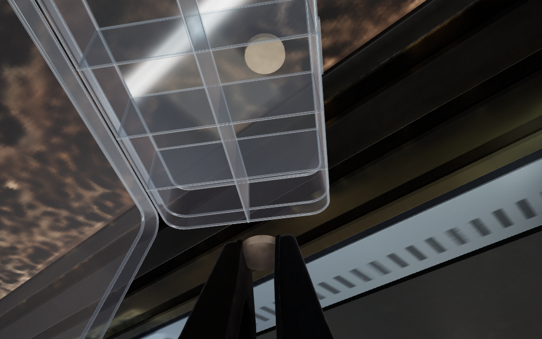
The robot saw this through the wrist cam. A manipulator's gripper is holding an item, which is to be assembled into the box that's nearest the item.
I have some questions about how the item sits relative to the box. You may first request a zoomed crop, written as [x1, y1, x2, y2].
[150, 20, 420, 290]
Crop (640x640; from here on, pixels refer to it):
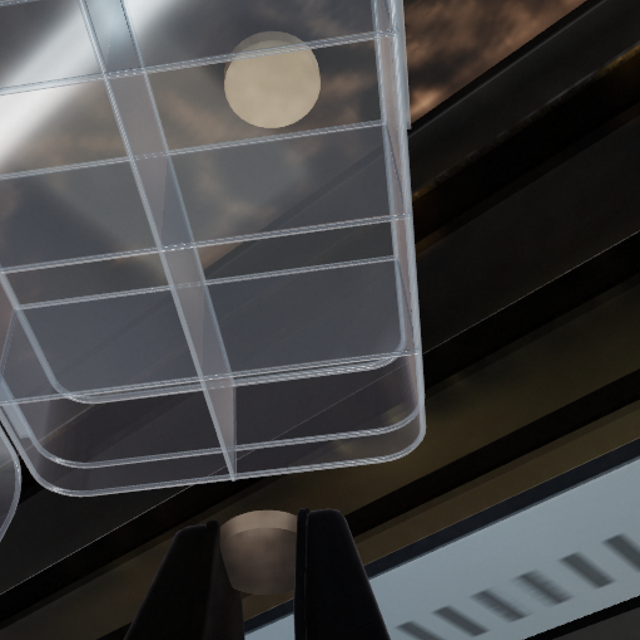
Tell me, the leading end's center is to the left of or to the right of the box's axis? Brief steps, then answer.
Leading end at (265, 535), box at (296, 303)
Gap along the axis ≈ 32.4 mm
Pushed straight in, it lands at (259, 328)
Its miss has a component of 38.6 px to the left
Scale that way ≈ 7.48 px/mm
Offset = 38.6 / 7.48 = 5.2 mm
So: Left
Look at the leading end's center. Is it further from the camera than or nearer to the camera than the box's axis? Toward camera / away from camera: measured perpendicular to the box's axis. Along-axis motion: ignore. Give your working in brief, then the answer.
Leading end at (265, 535), box at (296, 303)
Gap along the axis ≈ 32.4 mm
Pushed straight in, it lands at (259, 328)
Its miss has a component of 22.6 px further from the camera
Scale that way ≈ 5.24 px/mm
Offset = 22.6 / 5.24 = 4.3 mm
So: Further
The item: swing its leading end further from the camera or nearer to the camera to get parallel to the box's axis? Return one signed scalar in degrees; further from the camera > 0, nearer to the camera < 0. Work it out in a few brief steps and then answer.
If it were straight, the item would be seen about 58° from end-on
It's seen about 51° from end-on
Its tail end leans 58 - 51 = 7° nearer to the camera, so its leading end points further from the camera
So: -7
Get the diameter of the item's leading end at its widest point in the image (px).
105 px
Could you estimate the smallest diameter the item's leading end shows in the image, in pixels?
67 px
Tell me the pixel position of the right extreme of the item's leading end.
(318, 533)
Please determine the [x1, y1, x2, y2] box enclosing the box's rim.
[164, 218, 414, 377]
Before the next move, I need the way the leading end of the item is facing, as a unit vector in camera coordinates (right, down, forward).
[-0.03, -0.66, 0.75]
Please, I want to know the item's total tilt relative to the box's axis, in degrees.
7 degrees
